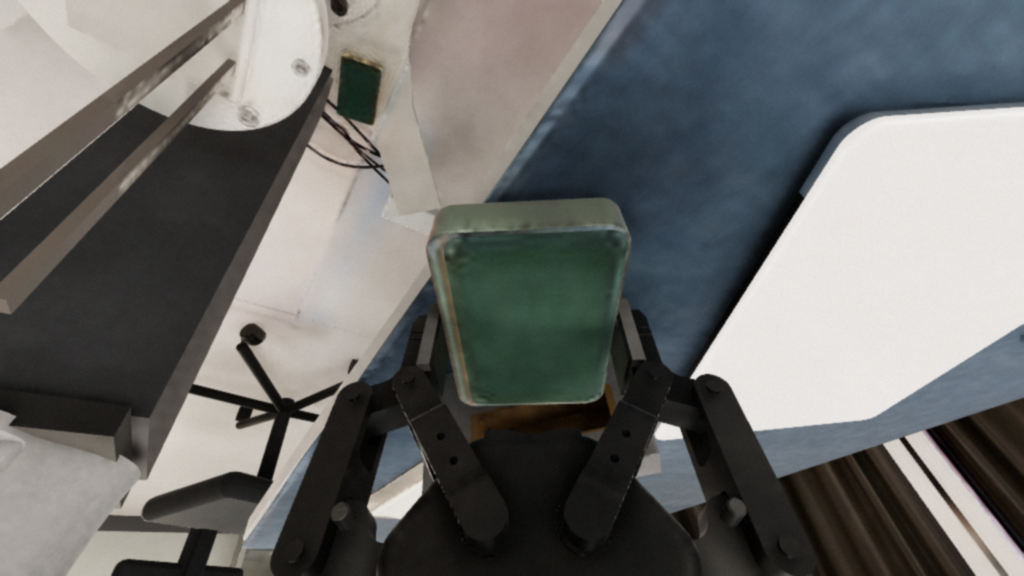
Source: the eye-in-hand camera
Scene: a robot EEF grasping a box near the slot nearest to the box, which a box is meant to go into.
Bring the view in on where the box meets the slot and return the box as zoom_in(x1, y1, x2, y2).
zoom_in(270, 146, 700, 576)
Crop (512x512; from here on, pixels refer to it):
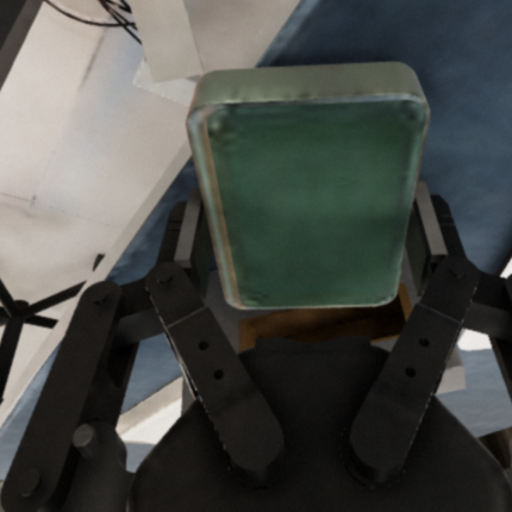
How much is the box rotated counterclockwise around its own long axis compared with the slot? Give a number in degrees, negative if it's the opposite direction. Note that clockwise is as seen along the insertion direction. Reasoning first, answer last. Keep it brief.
Across its leading end, its midline runs from (238, 291) to (382, 287)
Matched to the slot, that would run from (238, 295) to (381, 283)
So it's rolled about 4° clockwise
=> -4
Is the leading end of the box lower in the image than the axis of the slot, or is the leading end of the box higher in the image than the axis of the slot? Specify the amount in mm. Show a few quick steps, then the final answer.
Leading end at (309, 289), slot at (322, 326)
Gap along the axis ≈ 19.2 mm
Pushed straight in, it lands at (320, 306)
Its miss has a component of 19.9 px up in the image
Scale that way ≈ 2.02 px/mm
Offset = 19.9 / 2.02 = 9.9 mm
=> Higher, 9.9 mm
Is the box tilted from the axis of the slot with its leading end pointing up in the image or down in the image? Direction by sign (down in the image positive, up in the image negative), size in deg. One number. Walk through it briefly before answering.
Leading end at (309, 289)
50 mm back along its center line: (308, 214)
If it were straight, that would be at (274, 233)
The difference has a component of 16.7 px up in the image
At about 2.2 px/mm, that's 16.7 / 2.2 = 7.6 mm
Its rear end leans asin(7.6 / 50) = 9° that way, so its leading end points down in the image
=> 9
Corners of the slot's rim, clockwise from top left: (246, 320), (396, 286), (408, 332), (247, 366)
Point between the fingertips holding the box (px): (307, 198)
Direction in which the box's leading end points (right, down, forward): [0.04, 0.75, 0.66]
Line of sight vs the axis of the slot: 25°
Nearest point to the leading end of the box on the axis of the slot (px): (311, 310)
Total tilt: 17°
